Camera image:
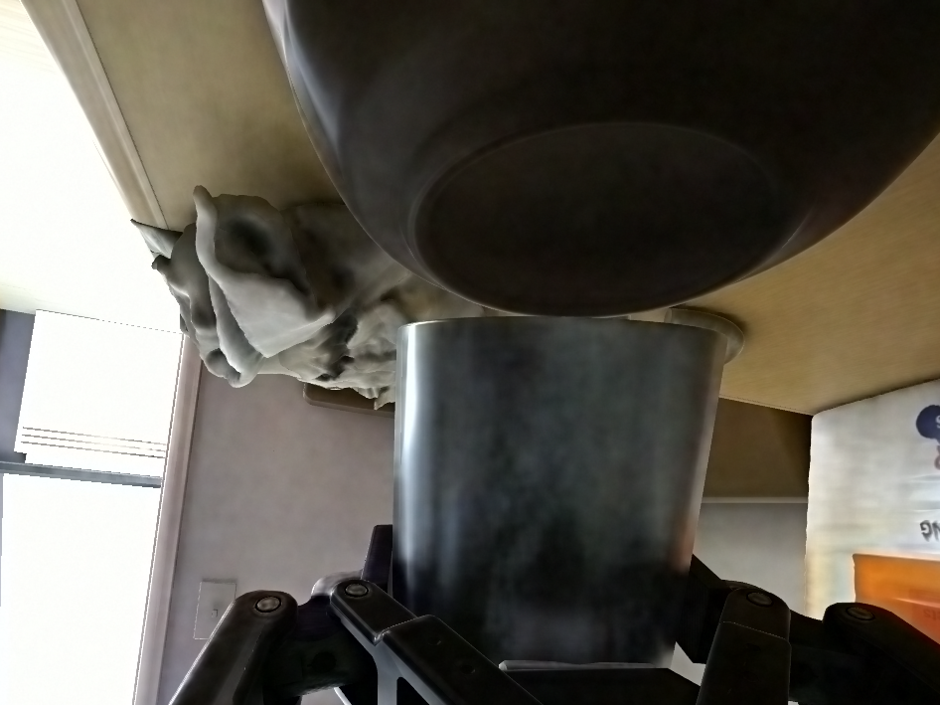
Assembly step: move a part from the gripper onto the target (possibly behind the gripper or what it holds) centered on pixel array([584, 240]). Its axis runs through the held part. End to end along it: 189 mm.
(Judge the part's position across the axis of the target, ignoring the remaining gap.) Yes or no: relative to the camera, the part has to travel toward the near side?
No
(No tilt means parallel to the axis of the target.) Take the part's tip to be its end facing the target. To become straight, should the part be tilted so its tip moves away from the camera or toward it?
It should be tilted so its tip moves away from the camera.
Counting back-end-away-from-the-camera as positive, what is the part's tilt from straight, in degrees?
15 degrees
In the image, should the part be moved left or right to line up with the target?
Right
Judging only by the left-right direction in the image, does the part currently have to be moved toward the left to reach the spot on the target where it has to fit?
No
